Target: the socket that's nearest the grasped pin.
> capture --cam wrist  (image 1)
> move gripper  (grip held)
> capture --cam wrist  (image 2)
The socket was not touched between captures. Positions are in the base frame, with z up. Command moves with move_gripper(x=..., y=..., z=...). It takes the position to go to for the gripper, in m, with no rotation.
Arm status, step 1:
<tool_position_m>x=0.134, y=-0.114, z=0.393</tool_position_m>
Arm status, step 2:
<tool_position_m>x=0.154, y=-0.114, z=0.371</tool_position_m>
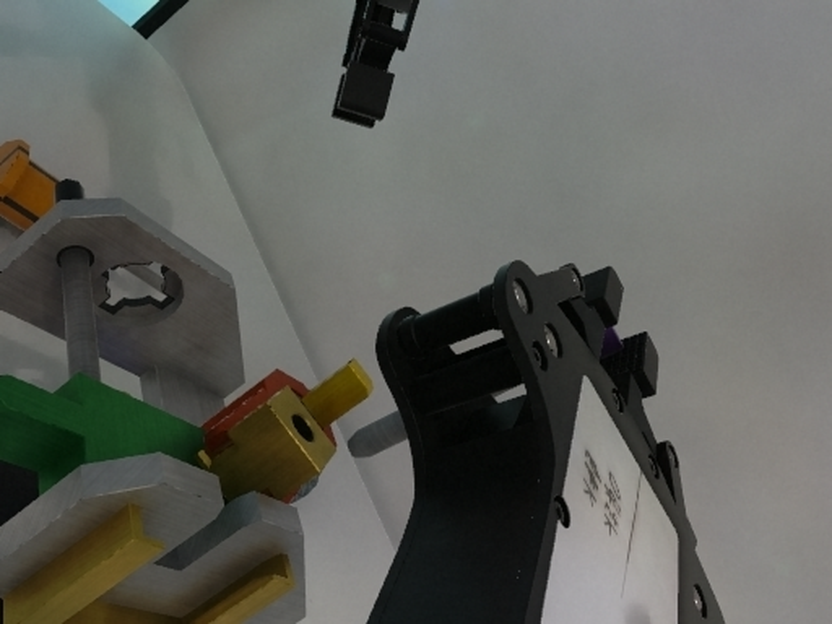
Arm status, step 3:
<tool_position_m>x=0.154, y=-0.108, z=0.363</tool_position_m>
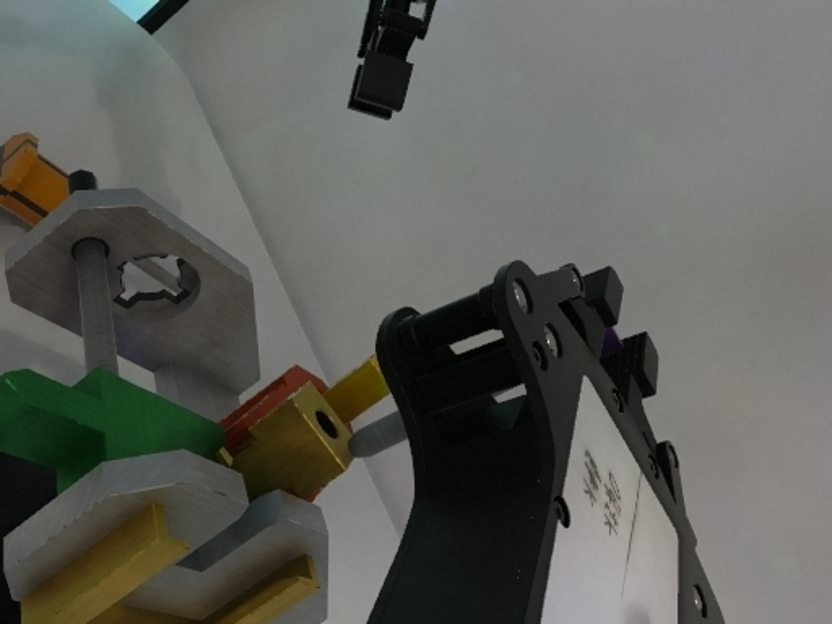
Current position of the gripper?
x=0.154, y=-0.108, z=0.363
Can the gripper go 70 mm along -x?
move_gripper(x=0.084, y=-0.108, z=0.363)
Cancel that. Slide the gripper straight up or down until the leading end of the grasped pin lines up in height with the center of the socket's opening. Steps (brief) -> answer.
Now at x=0.154, y=-0.108, z=0.363
Move by x=0.000, y=0.000, z=-0.002
x: 0.154 + 0.000 = 0.154
y: -0.108 + 0.000 = -0.108
z: 0.363 - 0.002 = 0.361
Final answer: move_gripper(x=0.154, y=-0.108, z=0.361)
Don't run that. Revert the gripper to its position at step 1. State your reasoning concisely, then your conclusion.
Now at x=0.154, y=-0.108, z=0.363
Move by x=-0.020, y=-0.006, z=0.030
x: 0.154 - 0.020 = 0.134
y: -0.108 - 0.006 = -0.114
z: 0.363 + 0.030 = 0.393
Final answer: move_gripper(x=0.134, y=-0.114, z=0.393)
